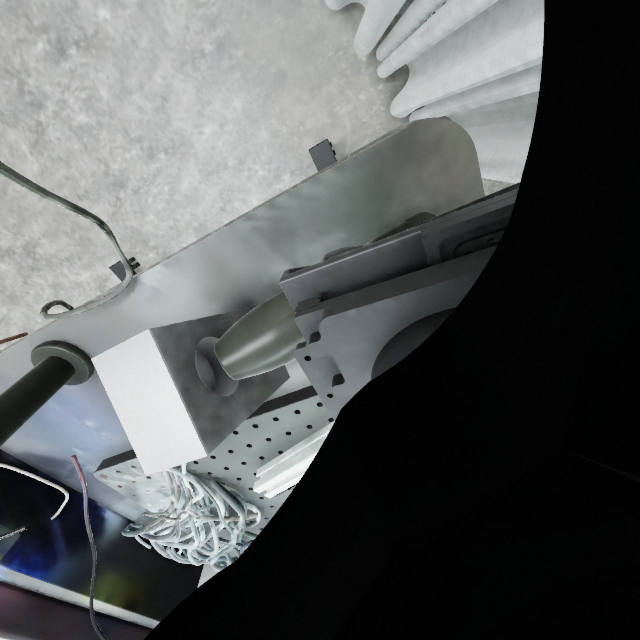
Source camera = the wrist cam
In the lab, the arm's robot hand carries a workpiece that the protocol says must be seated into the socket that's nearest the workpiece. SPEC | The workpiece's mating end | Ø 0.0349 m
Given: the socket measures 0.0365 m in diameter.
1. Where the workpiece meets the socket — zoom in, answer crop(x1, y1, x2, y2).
crop(190, 300, 340, 450)
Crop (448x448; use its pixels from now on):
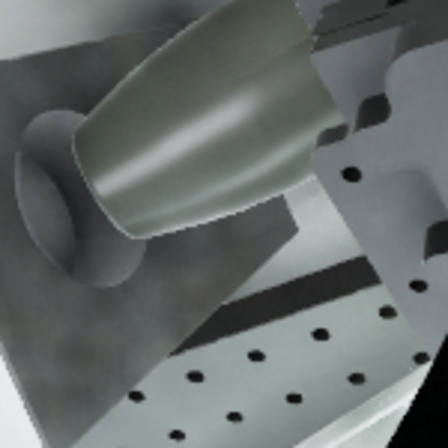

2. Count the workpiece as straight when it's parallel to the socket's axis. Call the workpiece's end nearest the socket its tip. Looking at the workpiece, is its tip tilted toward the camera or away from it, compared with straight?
toward

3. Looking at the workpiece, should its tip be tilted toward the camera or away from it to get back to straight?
away

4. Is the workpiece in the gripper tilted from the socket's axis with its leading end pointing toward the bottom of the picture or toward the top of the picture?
Down

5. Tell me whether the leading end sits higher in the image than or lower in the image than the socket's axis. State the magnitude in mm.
0 mm

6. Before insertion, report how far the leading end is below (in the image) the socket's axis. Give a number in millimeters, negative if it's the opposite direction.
0
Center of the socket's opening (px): (86, 196)
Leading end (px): (104, 186)
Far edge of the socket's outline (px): (137, 174)
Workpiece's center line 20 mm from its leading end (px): (194, 133)
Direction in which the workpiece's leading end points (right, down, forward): [-0.86, 0.50, -0.10]
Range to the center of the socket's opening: 18.3 cm
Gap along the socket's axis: 5 mm
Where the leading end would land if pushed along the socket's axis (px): (85, 194)
